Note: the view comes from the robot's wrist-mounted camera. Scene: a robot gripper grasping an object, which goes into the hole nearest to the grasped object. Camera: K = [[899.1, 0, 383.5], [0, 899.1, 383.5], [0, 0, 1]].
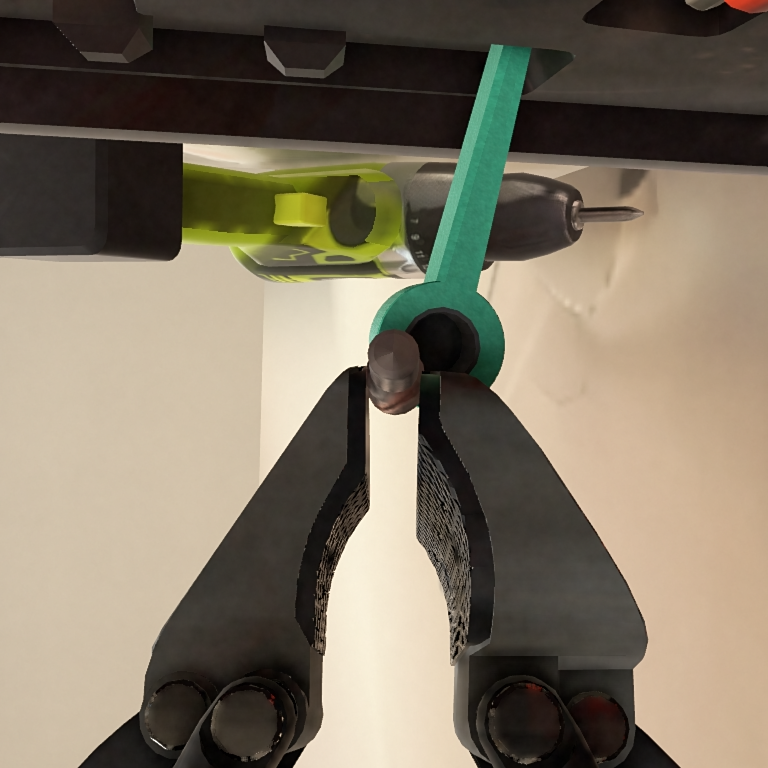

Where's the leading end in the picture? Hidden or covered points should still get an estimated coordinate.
(395, 389)
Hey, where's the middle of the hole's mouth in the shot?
(441, 346)
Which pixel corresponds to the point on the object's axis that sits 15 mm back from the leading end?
(393, 362)
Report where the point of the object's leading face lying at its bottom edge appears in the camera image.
(395, 416)
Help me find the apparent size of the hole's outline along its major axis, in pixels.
70
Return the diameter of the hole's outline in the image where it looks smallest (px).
68
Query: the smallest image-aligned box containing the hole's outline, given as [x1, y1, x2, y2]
[406, 311, 475, 381]
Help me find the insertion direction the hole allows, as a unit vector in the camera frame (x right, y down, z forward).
[-0.09, -0.09, 0.99]
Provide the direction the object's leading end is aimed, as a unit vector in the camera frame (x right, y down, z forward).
[0.03, 0.25, 0.97]
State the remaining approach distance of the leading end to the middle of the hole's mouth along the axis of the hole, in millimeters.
Can't tell exactly from nearly end-on: probably 0 to 9 mm. A look from the side would help.
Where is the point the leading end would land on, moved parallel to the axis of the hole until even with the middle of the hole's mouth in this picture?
(394, 388)
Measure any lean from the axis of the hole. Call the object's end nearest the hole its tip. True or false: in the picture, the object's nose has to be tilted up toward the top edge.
True
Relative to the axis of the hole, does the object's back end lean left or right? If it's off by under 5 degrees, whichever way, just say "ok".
left
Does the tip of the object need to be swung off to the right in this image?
No.
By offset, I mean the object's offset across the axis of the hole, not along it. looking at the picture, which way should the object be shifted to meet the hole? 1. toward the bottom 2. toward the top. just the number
2
